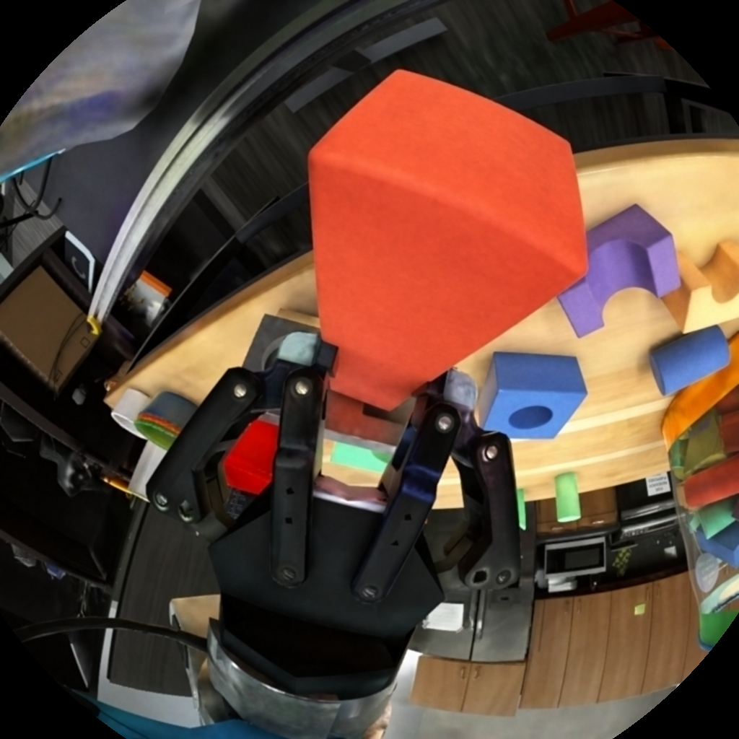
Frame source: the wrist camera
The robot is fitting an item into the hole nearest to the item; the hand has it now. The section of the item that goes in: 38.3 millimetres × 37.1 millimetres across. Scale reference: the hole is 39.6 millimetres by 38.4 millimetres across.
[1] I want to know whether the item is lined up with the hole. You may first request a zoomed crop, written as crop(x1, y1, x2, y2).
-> crop(220, 180, 550, 510)
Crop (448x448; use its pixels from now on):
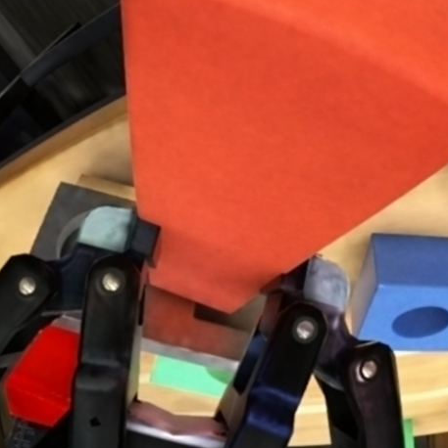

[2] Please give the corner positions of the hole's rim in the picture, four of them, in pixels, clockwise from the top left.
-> (210, 236), (288, 259), (277, 339), (192, 317)

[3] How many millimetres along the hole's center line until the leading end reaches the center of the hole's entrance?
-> 5 mm

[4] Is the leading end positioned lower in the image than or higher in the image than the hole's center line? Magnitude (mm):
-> Higher, 10 mm

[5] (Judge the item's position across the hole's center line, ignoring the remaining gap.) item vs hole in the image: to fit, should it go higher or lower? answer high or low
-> low

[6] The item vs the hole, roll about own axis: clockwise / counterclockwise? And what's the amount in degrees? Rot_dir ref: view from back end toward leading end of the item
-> Clockwise, 6.4 degrees

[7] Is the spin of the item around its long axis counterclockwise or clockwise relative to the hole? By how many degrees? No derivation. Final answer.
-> Clockwise, 6.4 degrees

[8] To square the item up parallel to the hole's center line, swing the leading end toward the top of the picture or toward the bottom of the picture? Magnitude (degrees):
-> Down, 10.4 degrees

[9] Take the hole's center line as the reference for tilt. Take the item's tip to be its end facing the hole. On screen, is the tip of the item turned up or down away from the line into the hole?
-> up

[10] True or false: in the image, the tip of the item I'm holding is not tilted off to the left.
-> True

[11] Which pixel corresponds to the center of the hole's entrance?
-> (243, 286)

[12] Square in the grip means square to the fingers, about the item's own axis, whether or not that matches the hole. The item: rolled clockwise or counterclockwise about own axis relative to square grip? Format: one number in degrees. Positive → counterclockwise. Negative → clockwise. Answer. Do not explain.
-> -6.2

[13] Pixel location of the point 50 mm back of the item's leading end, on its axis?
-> (222, 221)

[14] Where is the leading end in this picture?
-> (205, 258)

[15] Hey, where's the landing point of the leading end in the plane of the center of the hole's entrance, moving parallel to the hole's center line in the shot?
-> (202, 263)
